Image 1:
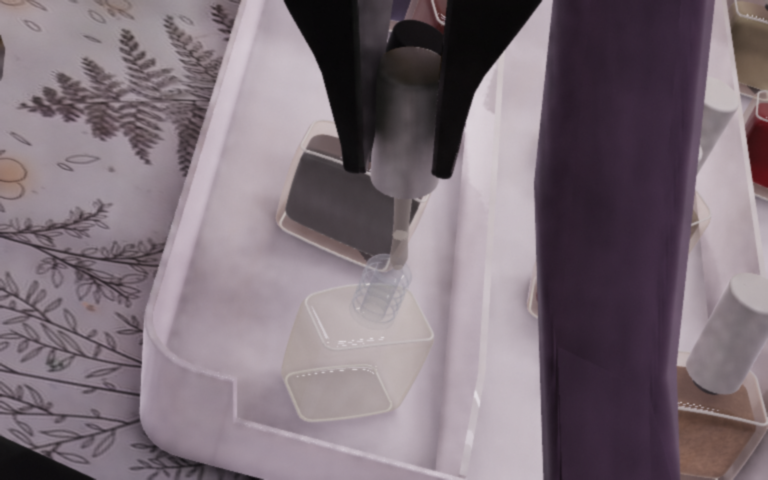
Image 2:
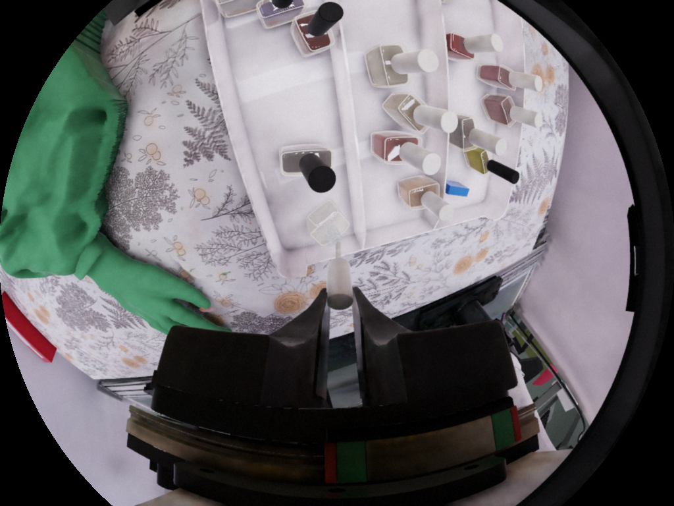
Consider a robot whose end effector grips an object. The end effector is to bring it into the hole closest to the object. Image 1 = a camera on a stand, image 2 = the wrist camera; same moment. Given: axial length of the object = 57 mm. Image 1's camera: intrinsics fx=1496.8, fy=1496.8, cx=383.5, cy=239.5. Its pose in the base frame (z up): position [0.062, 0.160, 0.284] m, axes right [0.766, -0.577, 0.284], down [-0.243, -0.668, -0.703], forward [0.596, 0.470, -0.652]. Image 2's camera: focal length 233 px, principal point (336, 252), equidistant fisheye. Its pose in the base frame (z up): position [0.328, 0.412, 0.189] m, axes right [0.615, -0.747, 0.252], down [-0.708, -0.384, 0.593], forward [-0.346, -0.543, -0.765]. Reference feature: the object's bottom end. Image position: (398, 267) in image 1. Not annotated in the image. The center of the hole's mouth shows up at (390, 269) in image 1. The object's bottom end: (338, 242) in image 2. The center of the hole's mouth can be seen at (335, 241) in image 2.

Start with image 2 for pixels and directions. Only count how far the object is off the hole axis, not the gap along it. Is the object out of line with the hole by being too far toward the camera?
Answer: No
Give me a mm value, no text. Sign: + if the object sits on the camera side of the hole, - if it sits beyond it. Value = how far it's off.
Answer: -0.7
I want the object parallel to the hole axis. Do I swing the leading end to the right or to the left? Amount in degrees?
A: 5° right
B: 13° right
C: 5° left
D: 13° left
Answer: D
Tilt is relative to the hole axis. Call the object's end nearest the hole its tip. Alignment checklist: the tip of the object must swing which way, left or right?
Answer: left
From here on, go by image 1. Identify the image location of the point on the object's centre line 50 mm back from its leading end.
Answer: (410, 93)
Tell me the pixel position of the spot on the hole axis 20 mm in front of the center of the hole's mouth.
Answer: (415, 208)
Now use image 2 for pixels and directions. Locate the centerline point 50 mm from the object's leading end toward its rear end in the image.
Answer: (339, 292)
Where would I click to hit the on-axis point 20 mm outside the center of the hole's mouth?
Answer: (342, 257)
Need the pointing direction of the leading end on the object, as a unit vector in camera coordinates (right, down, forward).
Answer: [-0.01, -0.63, 0.77]
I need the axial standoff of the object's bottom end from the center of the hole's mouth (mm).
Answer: 1.7 mm
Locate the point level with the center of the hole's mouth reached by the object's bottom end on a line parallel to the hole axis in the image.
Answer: (337, 241)
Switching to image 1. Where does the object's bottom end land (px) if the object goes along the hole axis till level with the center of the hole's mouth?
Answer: (396, 272)
